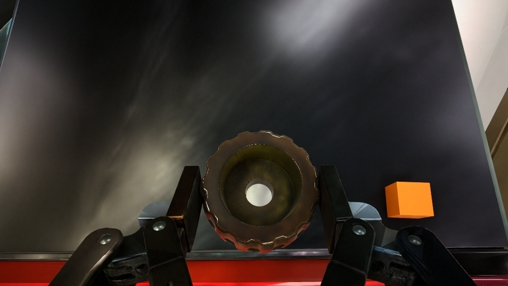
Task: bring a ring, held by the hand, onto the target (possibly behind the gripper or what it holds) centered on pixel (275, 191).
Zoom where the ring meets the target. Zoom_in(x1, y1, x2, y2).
zoom_in(160, 90, 350, 280)
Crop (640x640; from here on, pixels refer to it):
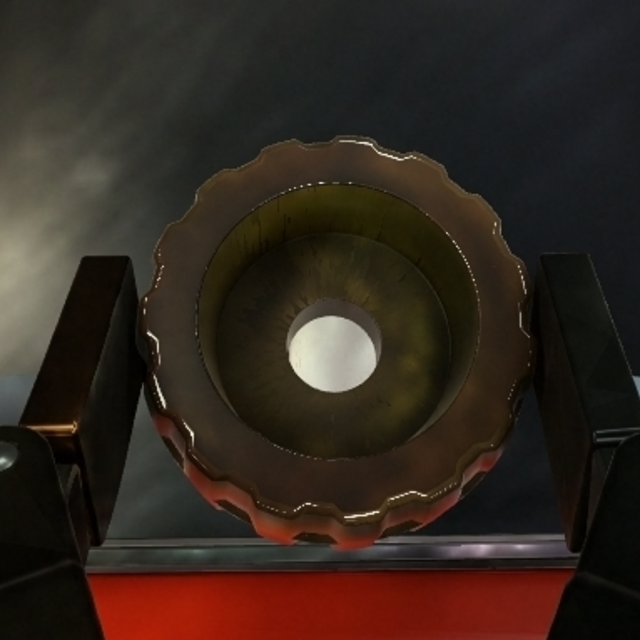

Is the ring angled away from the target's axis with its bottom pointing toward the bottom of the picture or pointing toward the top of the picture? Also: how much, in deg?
5.3 deg down

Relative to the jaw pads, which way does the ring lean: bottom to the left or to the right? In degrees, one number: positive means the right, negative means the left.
-3.4

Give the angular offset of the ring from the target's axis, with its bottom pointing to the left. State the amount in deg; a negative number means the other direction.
1.3

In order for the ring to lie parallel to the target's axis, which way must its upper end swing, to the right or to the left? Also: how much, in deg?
1.3 deg left

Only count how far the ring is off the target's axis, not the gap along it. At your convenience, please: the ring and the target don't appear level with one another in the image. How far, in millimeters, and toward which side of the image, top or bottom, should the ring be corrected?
Toward the top, 4.2 mm

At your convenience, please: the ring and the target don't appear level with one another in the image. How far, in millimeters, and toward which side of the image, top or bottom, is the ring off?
Toward the bottom, 4.2 mm
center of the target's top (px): (388, 342)
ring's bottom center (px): (331, 360)
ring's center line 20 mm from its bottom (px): (335, 333)
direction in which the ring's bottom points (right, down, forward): [-0.02, 0.38, 0.93]
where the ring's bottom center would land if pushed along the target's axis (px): (331, 366)
